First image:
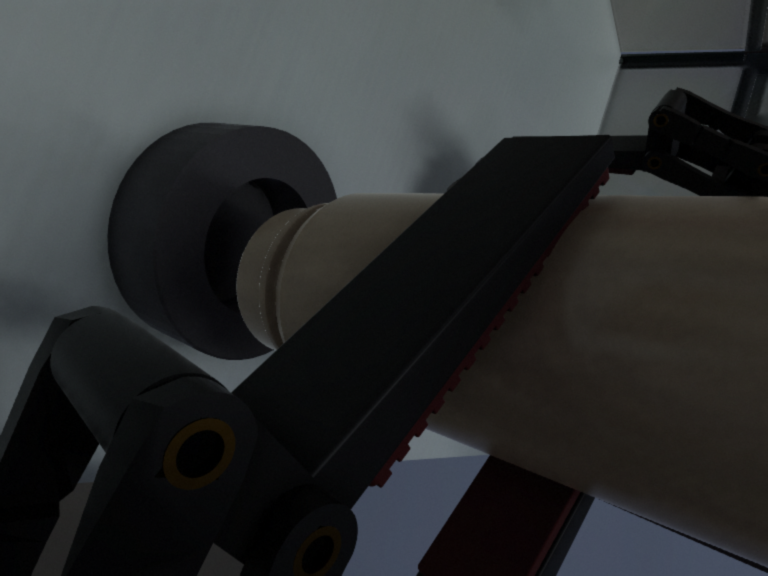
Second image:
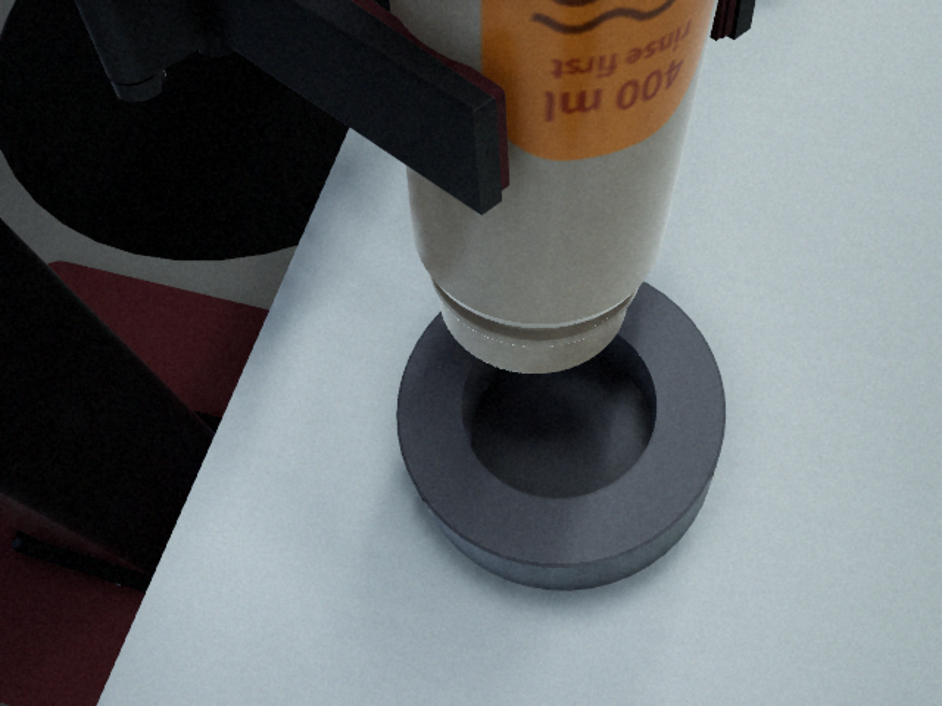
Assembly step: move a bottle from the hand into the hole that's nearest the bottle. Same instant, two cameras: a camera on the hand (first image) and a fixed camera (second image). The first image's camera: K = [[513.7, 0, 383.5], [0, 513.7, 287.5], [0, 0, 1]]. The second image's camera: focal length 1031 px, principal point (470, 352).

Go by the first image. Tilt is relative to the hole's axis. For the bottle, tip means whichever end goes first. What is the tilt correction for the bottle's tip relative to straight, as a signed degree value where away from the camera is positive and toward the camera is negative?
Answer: -9°
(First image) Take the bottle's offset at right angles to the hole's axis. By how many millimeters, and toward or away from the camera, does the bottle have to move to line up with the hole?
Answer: 14.2 mm away from the camera.
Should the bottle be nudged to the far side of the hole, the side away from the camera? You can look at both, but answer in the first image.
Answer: Yes
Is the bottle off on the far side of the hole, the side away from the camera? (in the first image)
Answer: No
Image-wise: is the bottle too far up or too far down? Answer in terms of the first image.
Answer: Too far down
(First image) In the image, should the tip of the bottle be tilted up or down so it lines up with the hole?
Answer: up
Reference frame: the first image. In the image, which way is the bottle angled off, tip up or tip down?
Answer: Tip down
